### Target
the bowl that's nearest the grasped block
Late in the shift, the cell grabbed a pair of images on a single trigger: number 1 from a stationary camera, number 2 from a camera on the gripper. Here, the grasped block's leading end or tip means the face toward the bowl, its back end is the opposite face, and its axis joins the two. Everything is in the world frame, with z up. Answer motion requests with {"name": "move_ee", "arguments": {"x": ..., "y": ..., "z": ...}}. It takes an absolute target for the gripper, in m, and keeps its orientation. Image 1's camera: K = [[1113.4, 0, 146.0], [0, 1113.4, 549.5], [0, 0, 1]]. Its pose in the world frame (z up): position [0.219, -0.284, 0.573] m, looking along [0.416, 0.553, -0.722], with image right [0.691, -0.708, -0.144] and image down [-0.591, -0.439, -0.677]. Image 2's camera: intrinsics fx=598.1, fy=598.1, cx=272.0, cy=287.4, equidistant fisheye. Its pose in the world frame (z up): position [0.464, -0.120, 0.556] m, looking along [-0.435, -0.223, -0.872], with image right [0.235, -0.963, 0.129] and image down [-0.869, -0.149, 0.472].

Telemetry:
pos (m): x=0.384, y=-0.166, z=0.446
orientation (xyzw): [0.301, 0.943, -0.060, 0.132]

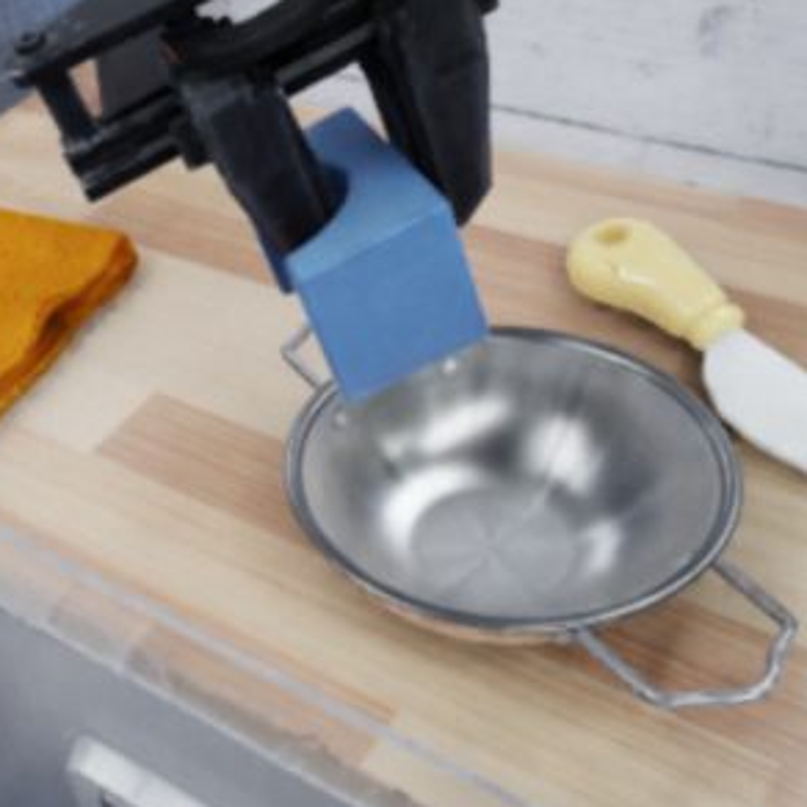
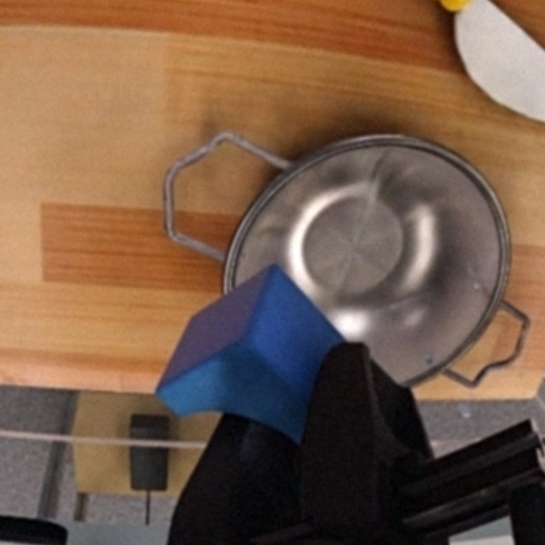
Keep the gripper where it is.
{"name": "move_ee", "arguments": {"x": 0.384, "y": -0.166, "z": 0.446}}

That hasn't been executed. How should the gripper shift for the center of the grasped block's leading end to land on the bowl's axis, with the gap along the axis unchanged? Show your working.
Now at x=0.384, y=-0.166, z=0.446
Move by x=0.010, y=-0.028, z=0.000
x: 0.384 + 0.010 = 0.394
y: -0.166 - 0.028 = -0.194
z: 0.446 + 0.000 = 0.446
So: {"name": "move_ee", "arguments": {"x": 0.394, "y": -0.194, "z": 0.446}}
